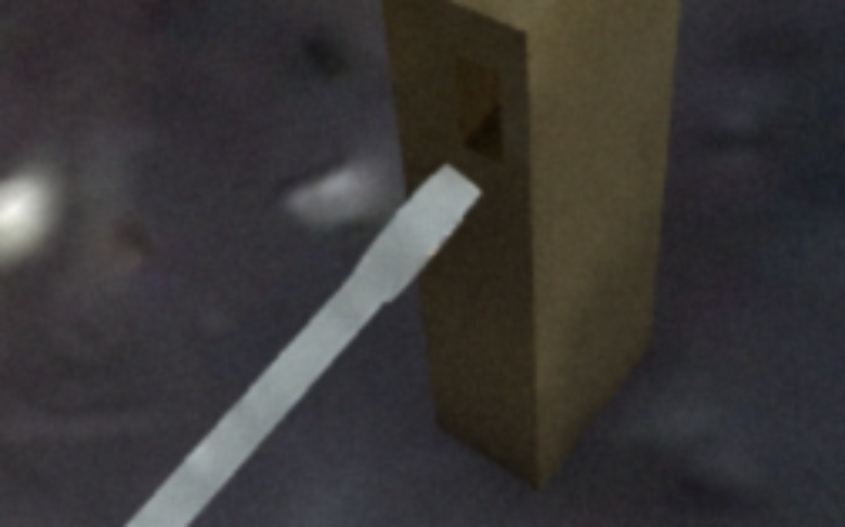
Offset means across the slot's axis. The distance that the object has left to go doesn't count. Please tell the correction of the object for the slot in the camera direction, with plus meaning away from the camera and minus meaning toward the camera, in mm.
-5.0 mm
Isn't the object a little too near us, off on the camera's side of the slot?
No
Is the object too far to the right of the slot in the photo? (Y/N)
Y
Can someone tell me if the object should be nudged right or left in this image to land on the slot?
It should be nudged left.
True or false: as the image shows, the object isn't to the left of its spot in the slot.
True
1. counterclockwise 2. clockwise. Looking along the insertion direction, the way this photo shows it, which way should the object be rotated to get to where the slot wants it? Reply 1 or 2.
1
